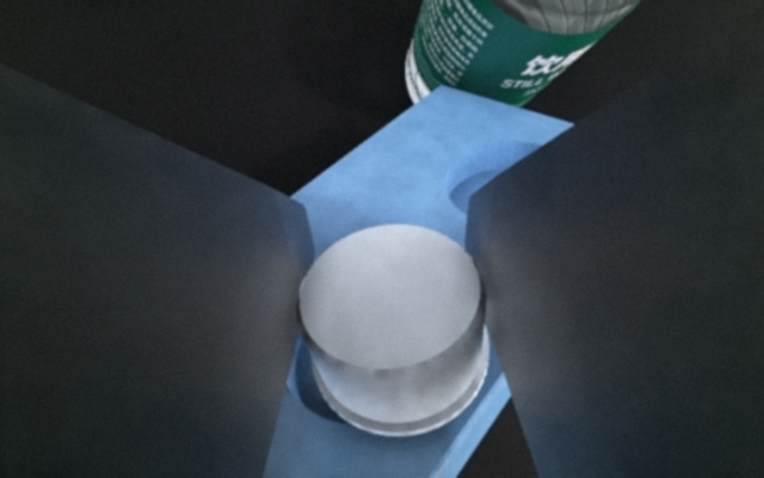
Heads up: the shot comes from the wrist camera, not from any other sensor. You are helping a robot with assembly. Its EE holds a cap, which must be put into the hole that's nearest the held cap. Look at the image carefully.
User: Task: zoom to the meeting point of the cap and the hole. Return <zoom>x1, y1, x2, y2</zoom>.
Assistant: <zoom>250, 68, 660, 478</zoom>
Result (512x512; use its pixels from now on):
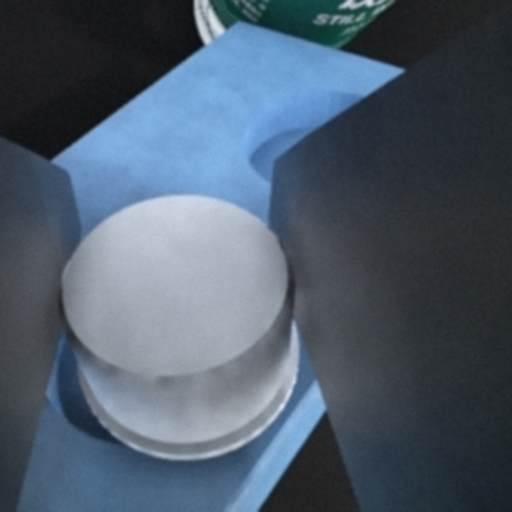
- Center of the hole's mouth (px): (142,332)
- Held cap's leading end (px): (186,345)
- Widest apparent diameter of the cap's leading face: 219 px
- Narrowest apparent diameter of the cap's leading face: 196 px
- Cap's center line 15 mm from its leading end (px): (174,283)
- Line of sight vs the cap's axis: 31 degrees
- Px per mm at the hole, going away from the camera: 5.5
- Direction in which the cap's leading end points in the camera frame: [0.13, 0.71, 0.69]
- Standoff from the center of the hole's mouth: 3.7 mm
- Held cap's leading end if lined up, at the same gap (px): (138,320)
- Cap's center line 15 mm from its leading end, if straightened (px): (174,290)
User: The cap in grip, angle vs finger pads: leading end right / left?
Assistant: Right
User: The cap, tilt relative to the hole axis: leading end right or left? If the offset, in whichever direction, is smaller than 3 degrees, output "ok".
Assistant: ok
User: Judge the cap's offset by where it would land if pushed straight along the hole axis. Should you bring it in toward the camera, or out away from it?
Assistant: Out away from it
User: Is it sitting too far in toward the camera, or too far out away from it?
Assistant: Too far in toward the camera
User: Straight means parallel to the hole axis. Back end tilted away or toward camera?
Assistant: away
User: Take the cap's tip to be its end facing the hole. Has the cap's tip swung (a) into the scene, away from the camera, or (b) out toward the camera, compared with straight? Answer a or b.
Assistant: b
